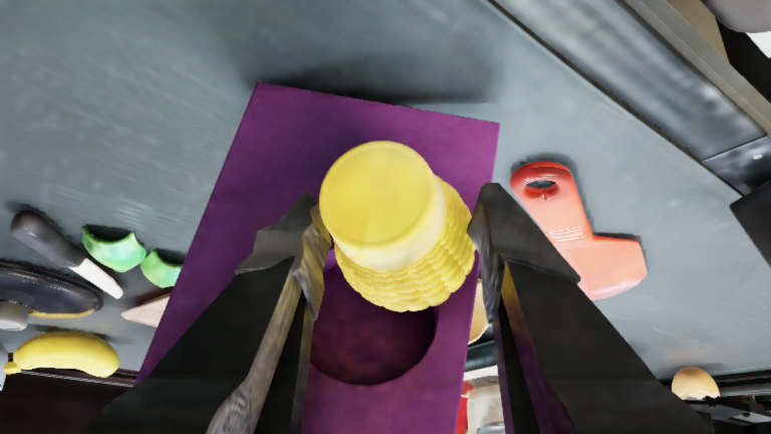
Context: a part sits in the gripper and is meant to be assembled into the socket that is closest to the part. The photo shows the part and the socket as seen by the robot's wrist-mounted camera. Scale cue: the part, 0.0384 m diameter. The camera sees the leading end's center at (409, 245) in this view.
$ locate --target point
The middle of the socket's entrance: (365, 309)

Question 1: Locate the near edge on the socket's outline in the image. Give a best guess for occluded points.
(363, 385)
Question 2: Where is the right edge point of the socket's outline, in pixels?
(439, 309)
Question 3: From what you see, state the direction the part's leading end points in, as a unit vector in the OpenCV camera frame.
[0.23, 0.34, 0.91]
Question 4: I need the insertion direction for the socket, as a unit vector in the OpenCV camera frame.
[0.00, 0.44, 0.90]
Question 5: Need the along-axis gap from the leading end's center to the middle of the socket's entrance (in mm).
6.1
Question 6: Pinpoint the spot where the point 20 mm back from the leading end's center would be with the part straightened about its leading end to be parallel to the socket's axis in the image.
(412, 214)
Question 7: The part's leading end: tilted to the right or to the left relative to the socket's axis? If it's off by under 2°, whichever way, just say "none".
right
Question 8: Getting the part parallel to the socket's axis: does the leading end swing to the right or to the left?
left
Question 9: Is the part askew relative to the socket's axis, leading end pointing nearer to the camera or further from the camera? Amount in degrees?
6° further
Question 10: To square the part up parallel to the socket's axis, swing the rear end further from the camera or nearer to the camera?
further
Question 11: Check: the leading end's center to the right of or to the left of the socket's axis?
right
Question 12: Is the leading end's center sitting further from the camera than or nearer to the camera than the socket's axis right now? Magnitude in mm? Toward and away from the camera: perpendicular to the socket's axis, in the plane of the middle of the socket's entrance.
16.8 mm further
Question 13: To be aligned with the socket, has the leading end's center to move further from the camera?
no
